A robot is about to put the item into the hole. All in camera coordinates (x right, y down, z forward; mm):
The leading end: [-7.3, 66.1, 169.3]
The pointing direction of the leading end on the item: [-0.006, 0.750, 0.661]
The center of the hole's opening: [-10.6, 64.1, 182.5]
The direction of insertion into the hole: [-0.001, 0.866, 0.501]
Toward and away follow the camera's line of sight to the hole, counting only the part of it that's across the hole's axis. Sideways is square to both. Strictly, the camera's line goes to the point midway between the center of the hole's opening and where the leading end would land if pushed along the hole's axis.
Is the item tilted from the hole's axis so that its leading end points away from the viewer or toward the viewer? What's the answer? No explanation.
Away
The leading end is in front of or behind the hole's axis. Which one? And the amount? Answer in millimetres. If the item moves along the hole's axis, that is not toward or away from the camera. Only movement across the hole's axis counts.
In front, 13 mm
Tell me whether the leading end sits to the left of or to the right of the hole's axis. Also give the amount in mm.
Right, 2 mm
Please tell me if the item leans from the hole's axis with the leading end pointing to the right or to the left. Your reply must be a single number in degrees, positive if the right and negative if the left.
1
